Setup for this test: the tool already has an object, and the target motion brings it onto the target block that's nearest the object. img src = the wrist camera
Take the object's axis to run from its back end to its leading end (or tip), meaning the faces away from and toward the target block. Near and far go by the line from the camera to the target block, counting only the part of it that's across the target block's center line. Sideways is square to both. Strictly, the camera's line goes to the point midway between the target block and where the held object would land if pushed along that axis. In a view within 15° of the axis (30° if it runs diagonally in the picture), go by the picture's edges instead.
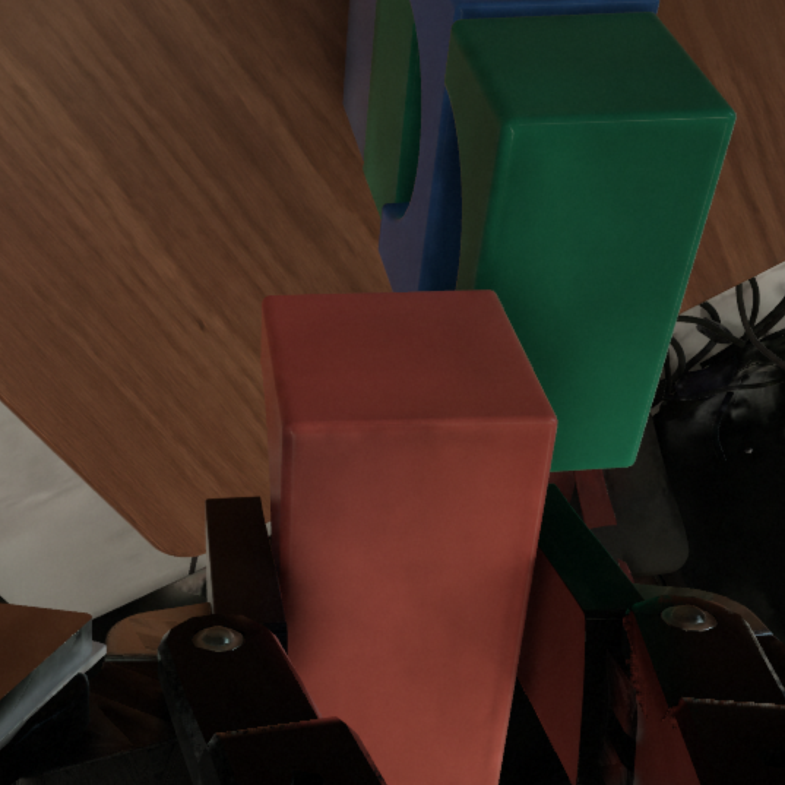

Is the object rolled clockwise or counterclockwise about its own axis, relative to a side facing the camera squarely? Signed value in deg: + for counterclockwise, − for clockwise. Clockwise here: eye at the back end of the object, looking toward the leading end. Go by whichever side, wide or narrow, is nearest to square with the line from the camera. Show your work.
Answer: Across its leading end, its midline runs from [258, 485] to [472, 479]
Square to the camera, that would run from [260, 505] to [471, 458]
So it's rolled about 14° clockwise
Final answer: -14

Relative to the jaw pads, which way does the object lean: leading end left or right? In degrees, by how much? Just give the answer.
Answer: 0°

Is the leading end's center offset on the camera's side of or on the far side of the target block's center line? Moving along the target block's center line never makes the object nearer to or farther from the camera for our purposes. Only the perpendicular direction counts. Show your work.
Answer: Leading end at [365, 482], target block at [578, 317]
Gap along the axis ≈ 8.8 mm
Pushed straight on, it lands at [353, 438]
Its miss has a component of 38.3 px away from the camera
Scale that way ≈ 5.31 px/mm
Offset = 38.3 / 5.31 = 7.2 mm
Final answer: Far side

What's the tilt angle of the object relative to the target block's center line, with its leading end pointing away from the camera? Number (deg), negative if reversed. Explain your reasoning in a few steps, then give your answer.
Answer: If it were straight, the object would be seen about 46° from end-on
It's seen about 38° from end-on
Its back end leans 46 - 38 = 8° towards the camera, so its leading end points away from the camera
Final answer: +8

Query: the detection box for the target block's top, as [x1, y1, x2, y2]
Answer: [444, 110, 744, 484]

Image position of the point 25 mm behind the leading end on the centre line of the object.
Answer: [395, 608]

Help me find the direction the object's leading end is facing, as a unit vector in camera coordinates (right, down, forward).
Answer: [-0.04, -0.52, 0.85]

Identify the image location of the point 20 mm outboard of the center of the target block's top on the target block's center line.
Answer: [629, 417]

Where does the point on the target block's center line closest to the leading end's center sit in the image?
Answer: [600, 359]
